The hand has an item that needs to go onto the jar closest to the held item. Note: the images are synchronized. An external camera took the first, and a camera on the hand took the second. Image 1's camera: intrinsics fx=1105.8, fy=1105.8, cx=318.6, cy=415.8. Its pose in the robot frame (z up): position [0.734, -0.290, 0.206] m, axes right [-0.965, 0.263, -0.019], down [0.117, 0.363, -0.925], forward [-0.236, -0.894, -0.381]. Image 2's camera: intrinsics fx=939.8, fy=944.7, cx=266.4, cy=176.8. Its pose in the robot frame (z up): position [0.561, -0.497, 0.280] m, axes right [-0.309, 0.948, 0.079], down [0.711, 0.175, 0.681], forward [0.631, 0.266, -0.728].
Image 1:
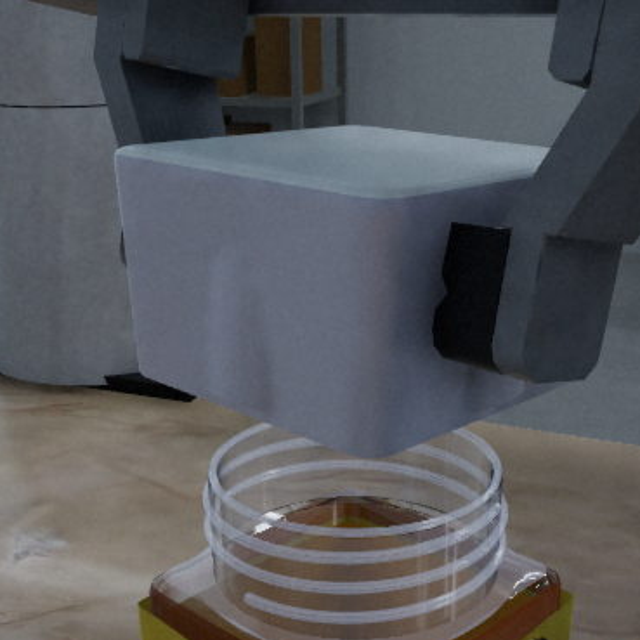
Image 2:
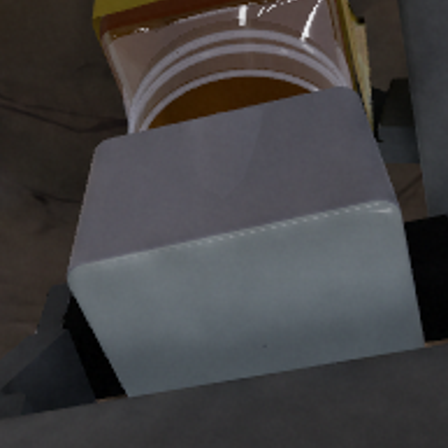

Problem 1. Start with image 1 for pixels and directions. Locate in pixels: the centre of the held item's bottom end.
(358, 374)
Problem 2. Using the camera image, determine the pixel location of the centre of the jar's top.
(354, 461)
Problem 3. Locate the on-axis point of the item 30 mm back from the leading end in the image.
(364, 183)
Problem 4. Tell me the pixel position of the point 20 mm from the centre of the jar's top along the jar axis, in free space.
(353, 345)
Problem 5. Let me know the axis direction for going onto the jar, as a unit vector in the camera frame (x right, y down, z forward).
[0.02, 0.92, 0.38]
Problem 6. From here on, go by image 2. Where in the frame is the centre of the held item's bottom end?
(252, 211)
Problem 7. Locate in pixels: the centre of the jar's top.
(245, 162)
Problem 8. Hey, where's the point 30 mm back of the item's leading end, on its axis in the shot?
(263, 325)
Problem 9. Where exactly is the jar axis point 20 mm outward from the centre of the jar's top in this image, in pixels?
(251, 230)
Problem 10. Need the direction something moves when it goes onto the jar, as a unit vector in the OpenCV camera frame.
[-0.08, -0.68, 0.73]
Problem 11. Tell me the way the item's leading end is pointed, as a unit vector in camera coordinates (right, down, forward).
[-0.07, -0.64, 0.76]
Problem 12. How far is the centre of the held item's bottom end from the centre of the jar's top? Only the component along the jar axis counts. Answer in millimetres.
15.2 mm
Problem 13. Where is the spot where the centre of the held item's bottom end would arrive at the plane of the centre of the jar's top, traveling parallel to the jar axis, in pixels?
(247, 160)
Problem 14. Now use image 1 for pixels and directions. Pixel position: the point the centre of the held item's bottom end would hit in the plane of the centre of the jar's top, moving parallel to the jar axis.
(358, 461)
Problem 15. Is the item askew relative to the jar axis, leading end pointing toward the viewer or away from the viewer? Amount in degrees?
toward, 1.8 deg
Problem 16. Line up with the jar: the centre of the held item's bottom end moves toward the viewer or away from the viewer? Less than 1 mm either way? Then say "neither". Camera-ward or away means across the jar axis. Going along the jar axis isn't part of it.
neither
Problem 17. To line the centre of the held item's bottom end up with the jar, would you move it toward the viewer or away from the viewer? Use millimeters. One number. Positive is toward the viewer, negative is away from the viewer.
-0.1
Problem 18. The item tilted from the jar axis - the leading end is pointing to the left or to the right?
left
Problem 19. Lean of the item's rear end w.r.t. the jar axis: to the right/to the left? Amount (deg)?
right, 2.1 deg
